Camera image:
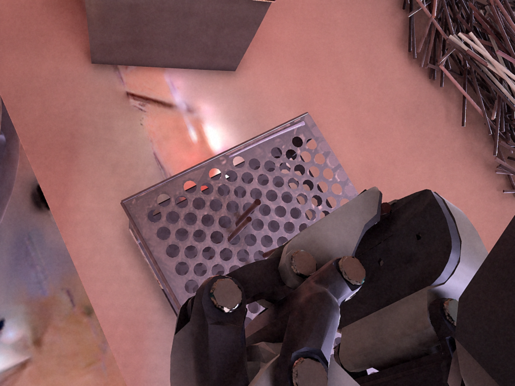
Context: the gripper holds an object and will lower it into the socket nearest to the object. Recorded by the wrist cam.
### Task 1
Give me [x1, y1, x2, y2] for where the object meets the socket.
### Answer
[210, 210, 310, 310]
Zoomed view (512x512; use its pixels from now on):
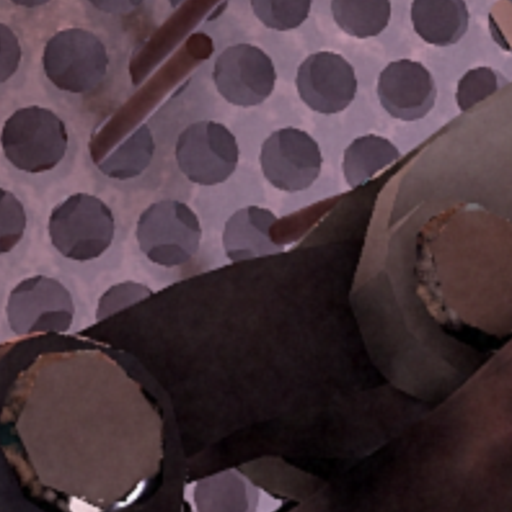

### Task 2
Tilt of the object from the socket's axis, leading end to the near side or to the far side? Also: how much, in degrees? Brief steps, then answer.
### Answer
If it were straight, the object would be seen about 19° from end-on
It's seen about 21° from end-on
Its back end leans 21 - 19 = 2° to the far side, so its leading end points to the near side
Answer: 2° to the near side

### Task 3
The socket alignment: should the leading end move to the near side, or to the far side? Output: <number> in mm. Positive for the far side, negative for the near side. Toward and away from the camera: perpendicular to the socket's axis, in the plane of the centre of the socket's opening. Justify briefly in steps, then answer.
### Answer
Leading end at (282, 233), socket at (254, 239)
Gap along the axis ≈ 19.1 mm
Pushed straight in, it lands at (233, 251)
Its miss has a component of 23.6 px to the near side
Scale that way ≈ 7.9 px/mm
Offset = 23.6 / 7.9 = 3.0 mm
Answer: 3.0
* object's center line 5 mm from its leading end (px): (297, 227)
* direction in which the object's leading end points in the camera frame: [-0.31, 0.27, 0.91]
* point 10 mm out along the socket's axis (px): (279, 229)
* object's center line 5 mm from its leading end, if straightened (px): (296, 227)
